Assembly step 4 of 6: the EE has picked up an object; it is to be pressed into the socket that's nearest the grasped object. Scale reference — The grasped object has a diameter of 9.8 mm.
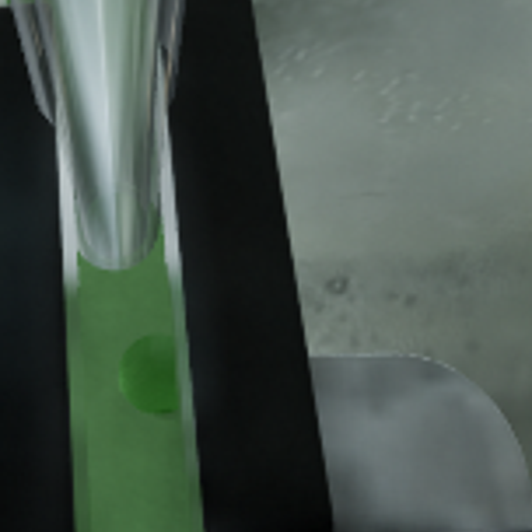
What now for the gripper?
Tilt the object's tail end 15.3° away from the camera, pivoting on its leading end. Move the object 0.002 m right and 0.005 m towards the camera. Then slide it straight in.
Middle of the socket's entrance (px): (158, 373)
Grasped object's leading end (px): (115, 225)
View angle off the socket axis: 19.0°
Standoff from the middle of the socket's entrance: 0.034 m
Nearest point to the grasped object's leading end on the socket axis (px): (140, 265)
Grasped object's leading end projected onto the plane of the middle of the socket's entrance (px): (136, 338)
